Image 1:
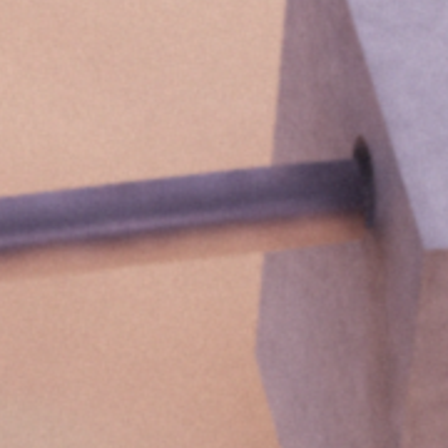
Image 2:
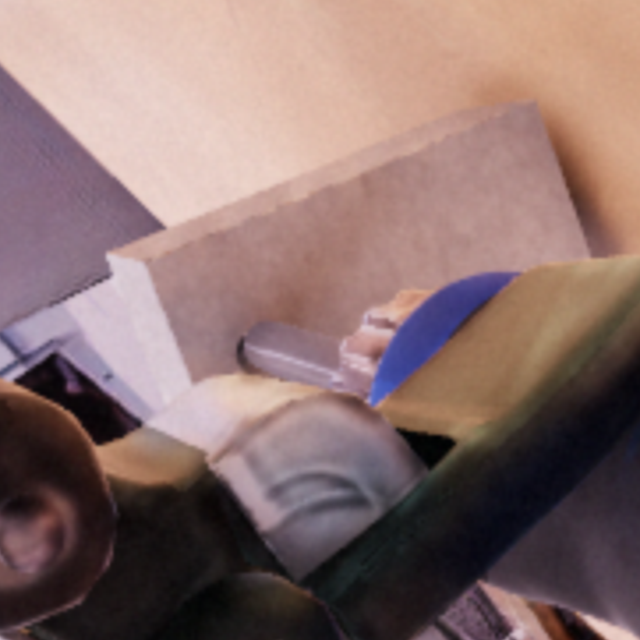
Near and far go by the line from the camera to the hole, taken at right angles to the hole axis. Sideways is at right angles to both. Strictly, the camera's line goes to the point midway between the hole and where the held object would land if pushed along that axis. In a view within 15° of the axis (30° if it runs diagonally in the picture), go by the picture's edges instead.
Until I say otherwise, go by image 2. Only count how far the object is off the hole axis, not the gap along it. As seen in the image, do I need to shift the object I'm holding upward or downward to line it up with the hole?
downward
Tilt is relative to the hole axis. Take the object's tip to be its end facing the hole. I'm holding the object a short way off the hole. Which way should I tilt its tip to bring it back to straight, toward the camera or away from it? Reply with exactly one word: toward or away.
away
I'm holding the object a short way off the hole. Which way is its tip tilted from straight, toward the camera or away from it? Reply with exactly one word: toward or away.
toward
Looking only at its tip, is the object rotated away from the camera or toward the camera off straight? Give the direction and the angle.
Toward the camera, 5°
